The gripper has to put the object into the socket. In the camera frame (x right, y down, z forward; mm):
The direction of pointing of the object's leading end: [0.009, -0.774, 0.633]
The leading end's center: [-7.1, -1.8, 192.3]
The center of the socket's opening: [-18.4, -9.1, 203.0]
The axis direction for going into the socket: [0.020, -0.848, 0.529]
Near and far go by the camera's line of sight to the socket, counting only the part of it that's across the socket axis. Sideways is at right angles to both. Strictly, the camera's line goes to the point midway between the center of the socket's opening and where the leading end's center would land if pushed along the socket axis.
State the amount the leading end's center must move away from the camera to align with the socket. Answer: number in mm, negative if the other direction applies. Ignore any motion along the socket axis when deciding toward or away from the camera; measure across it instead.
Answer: 6.2

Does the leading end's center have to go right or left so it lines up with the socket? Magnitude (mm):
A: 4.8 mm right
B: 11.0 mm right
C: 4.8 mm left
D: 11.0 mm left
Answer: D

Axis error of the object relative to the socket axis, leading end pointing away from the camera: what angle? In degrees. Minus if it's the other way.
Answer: 7
